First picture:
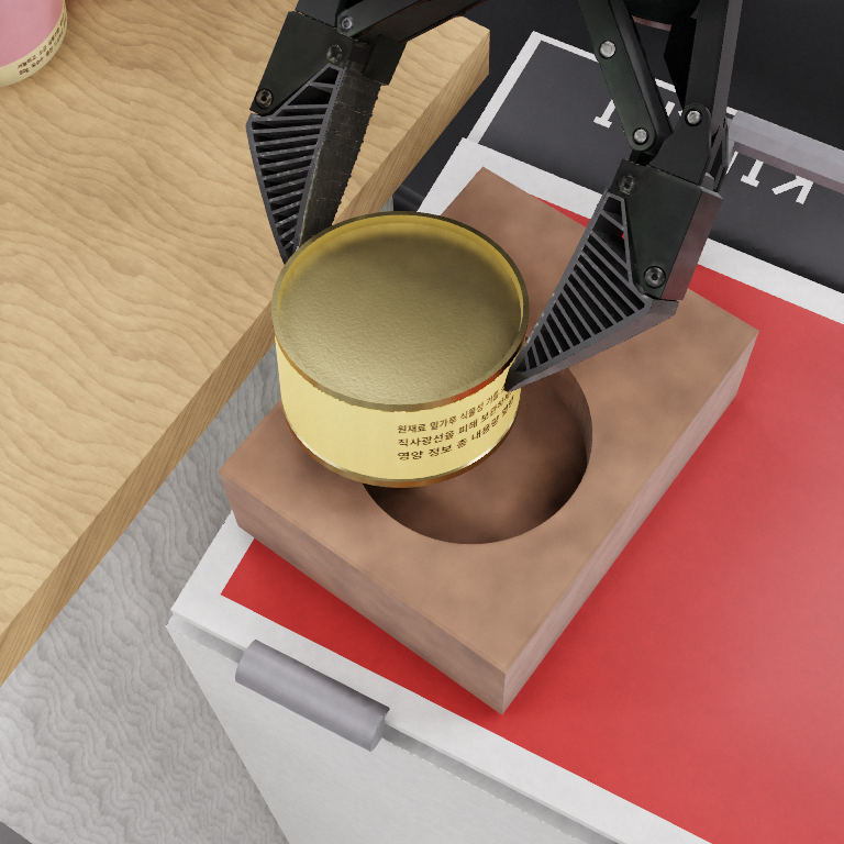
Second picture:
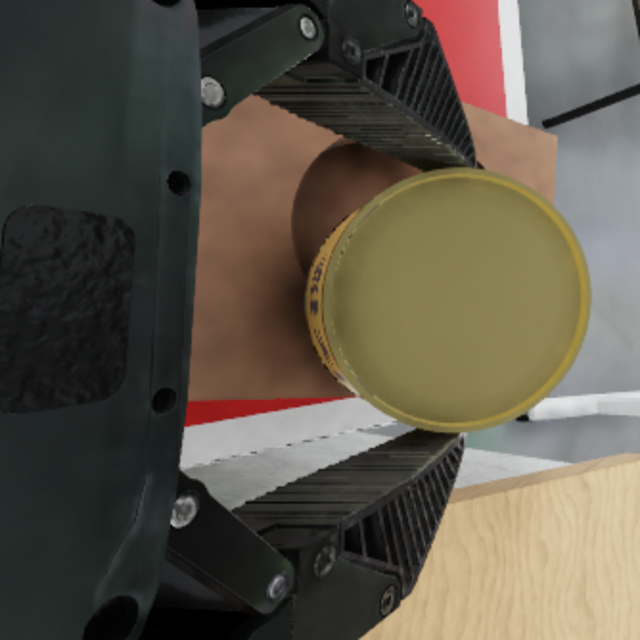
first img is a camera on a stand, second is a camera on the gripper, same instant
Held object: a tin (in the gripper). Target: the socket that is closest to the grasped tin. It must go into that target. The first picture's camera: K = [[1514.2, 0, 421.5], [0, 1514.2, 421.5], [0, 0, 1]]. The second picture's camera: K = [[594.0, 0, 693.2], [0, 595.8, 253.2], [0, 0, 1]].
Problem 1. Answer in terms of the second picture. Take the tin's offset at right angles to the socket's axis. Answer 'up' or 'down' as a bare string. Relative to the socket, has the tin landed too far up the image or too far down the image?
down

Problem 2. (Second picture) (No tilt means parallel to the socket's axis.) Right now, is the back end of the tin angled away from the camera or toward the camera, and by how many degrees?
Toward the camera, 12 degrees

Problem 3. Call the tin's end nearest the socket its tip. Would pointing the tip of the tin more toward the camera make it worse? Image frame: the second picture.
No

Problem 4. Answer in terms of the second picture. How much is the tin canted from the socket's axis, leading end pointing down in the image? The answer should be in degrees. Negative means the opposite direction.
-1

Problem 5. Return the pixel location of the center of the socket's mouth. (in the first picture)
x=470, y=430

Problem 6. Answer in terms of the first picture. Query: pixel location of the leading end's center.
x=400, y=388

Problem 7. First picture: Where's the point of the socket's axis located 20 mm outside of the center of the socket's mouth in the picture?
x=470, y=401

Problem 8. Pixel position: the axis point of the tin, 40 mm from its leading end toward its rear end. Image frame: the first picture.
x=400, y=302

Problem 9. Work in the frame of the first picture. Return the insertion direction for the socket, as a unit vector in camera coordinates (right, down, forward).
[0.03, 0.43, 0.90]

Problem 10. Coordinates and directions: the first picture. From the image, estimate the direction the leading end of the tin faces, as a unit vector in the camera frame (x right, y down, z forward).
[-0.01, 0.60, 0.80]

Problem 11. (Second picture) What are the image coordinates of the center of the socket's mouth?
x=417, y=232

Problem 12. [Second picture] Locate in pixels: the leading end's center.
x=435, y=299

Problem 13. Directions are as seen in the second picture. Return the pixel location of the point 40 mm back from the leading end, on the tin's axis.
x=475, y=297

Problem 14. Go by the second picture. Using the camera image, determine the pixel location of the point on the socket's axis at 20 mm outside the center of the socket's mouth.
x=445, y=222

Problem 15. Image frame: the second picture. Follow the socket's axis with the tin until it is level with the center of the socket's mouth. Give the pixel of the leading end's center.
x=423, y=301

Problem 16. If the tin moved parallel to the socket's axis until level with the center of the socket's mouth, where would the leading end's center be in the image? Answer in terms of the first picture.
x=401, y=400

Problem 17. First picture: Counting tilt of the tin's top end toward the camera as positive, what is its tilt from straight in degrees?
-11°

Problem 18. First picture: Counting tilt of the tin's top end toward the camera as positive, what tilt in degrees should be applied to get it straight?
11°
